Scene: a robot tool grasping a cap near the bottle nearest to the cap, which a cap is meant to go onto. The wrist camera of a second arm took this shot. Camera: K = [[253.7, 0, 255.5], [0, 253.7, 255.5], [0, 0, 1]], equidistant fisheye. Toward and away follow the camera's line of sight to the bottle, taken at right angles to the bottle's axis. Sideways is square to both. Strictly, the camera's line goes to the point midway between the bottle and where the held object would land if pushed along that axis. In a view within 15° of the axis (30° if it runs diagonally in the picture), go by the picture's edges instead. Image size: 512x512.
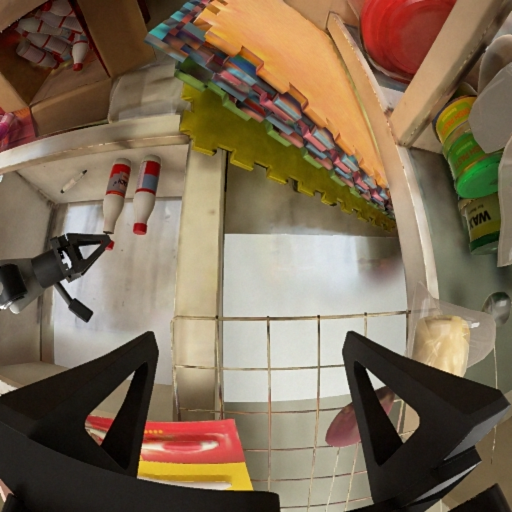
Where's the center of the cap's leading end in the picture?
x=108, y=240
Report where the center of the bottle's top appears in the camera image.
x=108, y=232
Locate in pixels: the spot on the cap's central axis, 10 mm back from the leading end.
x=106, y=246
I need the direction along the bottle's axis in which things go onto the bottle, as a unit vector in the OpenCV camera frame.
[0.00, -0.97, 0.24]
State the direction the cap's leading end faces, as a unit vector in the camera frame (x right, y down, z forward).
[0.09, -0.95, 0.31]
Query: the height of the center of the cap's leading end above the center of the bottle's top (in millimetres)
14.1
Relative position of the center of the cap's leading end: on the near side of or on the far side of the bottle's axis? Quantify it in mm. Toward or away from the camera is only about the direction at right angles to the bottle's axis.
Can't tell exactly from this view: somewhere between 16.0 mm to the near side and 10.0 mm to the far side. A closer look or another angle would help.
